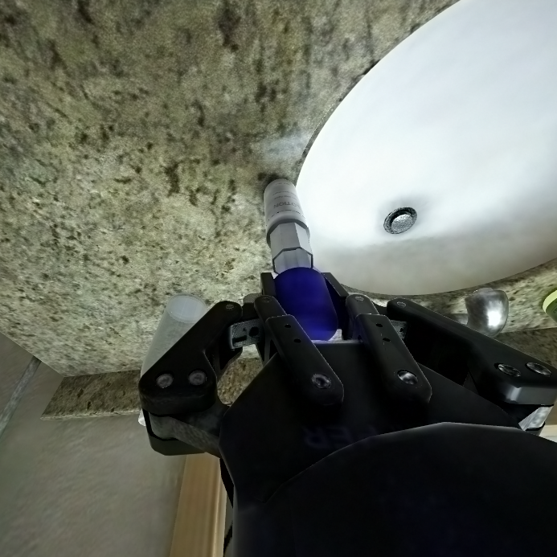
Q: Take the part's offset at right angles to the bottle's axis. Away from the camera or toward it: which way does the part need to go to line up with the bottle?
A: toward
